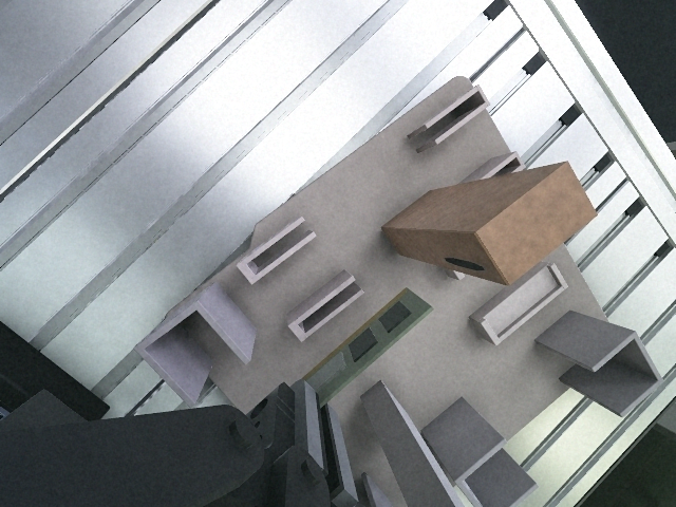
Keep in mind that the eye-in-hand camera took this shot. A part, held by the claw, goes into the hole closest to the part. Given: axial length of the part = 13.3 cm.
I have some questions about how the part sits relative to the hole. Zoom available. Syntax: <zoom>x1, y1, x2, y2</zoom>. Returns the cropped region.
<zoom>220, 150, 500, 430</zoom>
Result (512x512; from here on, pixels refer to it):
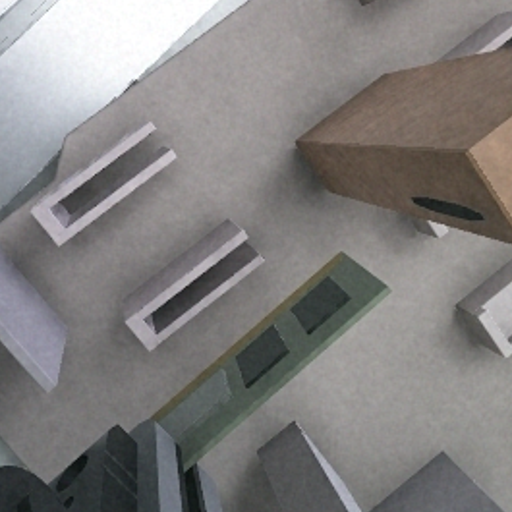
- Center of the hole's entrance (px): [443, 207]
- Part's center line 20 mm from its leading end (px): [283, 339]
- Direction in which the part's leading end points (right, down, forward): [0.75, -0.66, -0.01]
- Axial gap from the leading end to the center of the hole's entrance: 20.4 mm
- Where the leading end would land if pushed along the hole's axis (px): [448, 203]
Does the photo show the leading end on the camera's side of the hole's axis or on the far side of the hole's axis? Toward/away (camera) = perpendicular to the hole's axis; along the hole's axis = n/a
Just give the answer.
Camera's side
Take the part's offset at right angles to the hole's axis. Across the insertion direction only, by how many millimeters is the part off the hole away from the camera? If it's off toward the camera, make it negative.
-3.8 mm
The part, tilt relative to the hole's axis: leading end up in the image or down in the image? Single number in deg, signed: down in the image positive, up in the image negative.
-3
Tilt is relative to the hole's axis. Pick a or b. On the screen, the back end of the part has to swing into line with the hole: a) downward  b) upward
b
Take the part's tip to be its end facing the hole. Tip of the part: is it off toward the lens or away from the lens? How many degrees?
Toward the lens, 6°
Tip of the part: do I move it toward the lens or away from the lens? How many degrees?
Away from the lens, 6°
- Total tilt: 6 degrees
